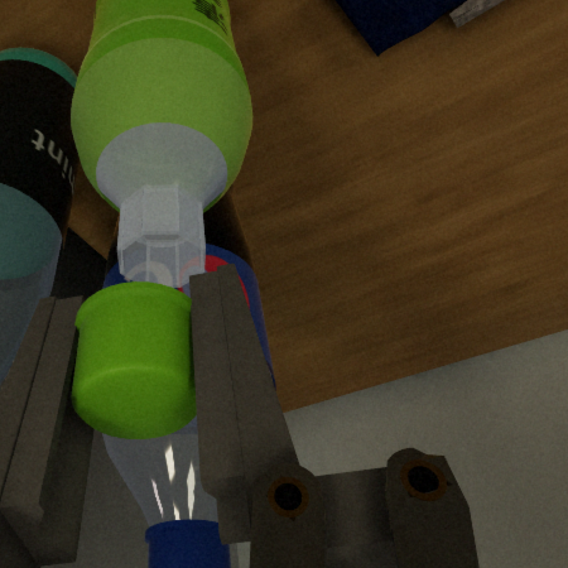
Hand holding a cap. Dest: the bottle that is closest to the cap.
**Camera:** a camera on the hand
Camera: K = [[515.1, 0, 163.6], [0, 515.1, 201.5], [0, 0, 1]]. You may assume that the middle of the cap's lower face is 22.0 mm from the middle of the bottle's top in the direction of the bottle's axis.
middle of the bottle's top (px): [161, 261]
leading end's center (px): [139, 326]
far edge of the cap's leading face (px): [139, 365]
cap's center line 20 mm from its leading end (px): [138, 396]
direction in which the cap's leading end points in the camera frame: [-0.02, -0.60, 0.80]
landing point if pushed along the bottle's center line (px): [142, 261]
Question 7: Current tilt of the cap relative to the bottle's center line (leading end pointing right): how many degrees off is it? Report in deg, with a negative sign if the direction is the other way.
-1
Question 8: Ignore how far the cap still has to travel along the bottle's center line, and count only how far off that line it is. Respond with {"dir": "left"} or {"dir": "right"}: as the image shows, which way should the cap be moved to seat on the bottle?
{"dir": "right"}
